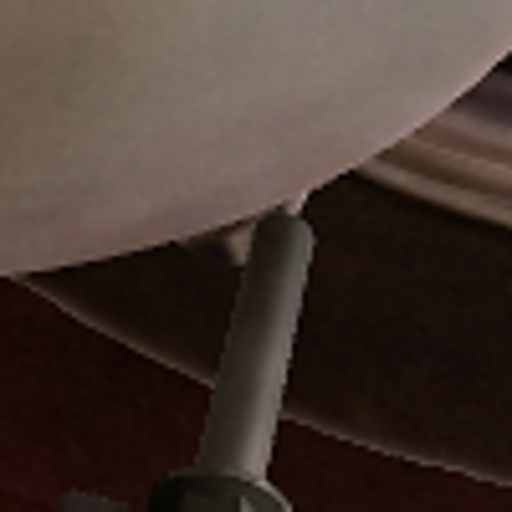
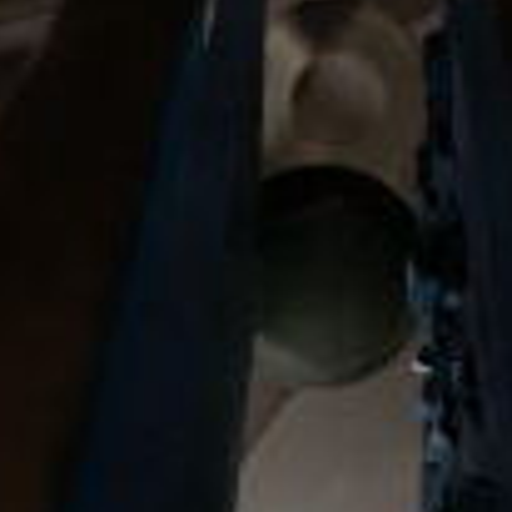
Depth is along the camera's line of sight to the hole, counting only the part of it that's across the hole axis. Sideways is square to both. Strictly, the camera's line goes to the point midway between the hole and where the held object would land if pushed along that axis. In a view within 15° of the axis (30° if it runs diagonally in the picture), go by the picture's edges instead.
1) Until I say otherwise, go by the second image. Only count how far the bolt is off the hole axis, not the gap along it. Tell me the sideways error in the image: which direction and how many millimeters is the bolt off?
Left, 6.7 mm
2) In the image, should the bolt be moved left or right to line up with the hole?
Right
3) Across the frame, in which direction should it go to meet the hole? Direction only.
right
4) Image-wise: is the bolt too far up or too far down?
Too far down
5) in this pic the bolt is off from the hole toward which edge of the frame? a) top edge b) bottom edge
b
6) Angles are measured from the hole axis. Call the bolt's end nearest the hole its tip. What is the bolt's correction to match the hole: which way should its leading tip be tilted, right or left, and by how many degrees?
Left, 6 degrees
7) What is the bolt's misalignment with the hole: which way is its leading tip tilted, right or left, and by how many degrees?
Right, 6 degrees
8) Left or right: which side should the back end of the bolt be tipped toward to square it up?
Right
